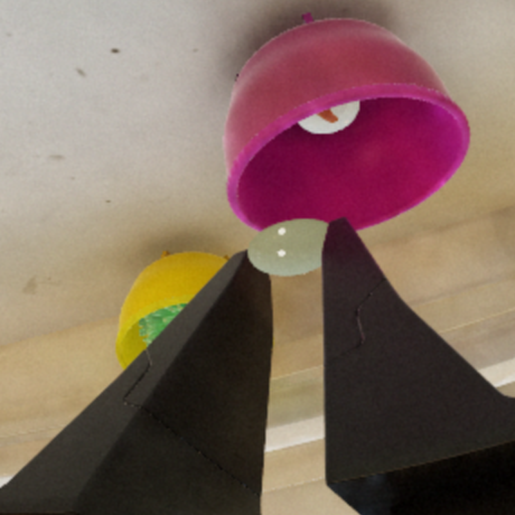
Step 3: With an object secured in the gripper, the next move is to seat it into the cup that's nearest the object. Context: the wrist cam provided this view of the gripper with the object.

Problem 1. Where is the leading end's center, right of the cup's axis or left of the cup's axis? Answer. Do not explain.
left

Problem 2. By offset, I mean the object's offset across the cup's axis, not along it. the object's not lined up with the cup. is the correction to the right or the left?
to the right

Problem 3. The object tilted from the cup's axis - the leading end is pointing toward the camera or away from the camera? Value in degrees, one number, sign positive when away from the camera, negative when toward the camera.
-2

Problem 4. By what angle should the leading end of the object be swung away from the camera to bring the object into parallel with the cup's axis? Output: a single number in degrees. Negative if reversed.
2

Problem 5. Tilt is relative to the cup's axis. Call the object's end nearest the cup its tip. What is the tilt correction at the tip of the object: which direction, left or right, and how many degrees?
Left, 3°

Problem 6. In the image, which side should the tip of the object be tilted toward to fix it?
Left

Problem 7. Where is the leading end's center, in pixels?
(291, 235)

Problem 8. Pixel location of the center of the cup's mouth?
(353, 177)

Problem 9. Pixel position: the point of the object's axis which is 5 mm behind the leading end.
(295, 255)

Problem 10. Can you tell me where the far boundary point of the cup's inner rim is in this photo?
(362, 227)

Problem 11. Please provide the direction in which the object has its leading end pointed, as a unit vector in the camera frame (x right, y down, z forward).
[-0.17, -0.89, 0.41]

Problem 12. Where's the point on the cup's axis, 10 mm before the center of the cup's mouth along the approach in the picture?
(366, 214)

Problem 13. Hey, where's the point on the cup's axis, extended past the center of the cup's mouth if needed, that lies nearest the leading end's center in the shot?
(367, 218)

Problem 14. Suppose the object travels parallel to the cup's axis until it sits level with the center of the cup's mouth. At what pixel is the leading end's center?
(280, 193)
